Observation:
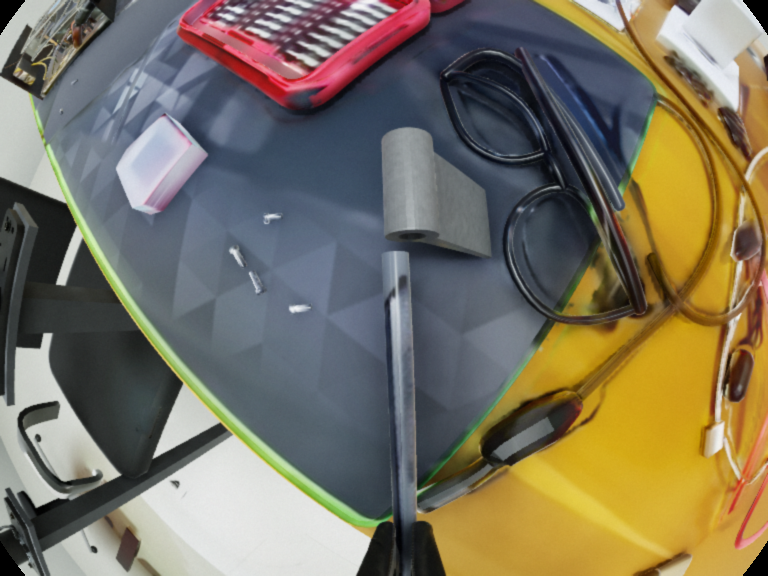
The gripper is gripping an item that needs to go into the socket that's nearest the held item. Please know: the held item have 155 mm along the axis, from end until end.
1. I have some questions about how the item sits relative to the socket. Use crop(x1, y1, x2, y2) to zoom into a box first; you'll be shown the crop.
crop(330, 190, 480, 340)
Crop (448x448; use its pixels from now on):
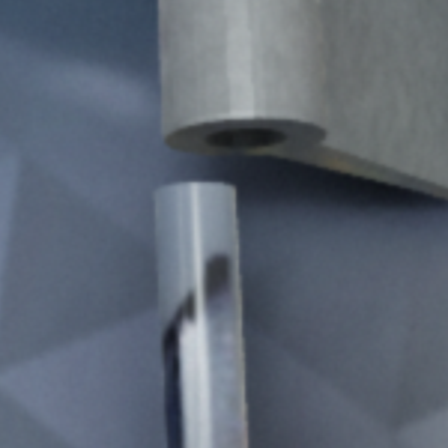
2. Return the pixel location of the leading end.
(194, 189)
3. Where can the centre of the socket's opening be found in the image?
(245, 138)
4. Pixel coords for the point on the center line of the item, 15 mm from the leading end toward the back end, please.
(202, 359)
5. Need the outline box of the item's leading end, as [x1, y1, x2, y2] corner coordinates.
[154, 181, 234, 197]
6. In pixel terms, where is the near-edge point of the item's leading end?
(192, 181)
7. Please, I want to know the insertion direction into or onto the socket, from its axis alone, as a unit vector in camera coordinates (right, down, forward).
[-0.03, -1.00, 0.07]
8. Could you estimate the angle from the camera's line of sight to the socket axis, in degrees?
77°
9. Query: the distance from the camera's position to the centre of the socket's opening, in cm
8.9 cm
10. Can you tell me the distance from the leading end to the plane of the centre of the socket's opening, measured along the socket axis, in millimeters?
5 mm
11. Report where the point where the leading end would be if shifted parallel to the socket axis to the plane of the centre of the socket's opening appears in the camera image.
(192, 130)
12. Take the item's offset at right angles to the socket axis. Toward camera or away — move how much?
4 mm away from the camera.
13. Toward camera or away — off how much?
4 mm toward the camera.
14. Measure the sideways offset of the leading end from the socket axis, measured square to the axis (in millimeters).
6 mm
